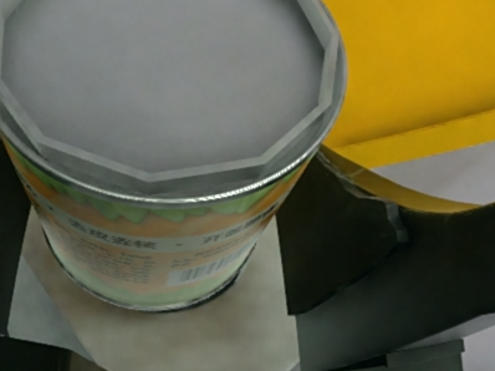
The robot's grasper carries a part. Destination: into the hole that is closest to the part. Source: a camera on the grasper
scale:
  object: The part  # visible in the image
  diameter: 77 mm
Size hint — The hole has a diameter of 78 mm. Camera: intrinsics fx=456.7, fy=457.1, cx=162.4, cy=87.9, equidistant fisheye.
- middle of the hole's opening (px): [161, 217]
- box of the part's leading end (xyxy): [41, 110, 260, 310]
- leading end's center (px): [151, 201]
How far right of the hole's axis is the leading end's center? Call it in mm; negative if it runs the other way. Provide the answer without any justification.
-4.5
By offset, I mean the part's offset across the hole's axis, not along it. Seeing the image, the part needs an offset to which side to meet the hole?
The right
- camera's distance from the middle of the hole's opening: 18.5 cm
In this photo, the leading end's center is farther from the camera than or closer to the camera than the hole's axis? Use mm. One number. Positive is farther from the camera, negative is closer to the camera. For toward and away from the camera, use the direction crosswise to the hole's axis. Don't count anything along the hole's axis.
-5.0
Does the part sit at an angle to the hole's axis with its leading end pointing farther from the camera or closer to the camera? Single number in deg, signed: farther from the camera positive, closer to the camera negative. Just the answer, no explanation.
0.1
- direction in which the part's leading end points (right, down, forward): [-0.05, 0.62, 0.78]
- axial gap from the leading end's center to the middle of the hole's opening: 26.2 mm
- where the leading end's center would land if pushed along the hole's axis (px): [149, 228]
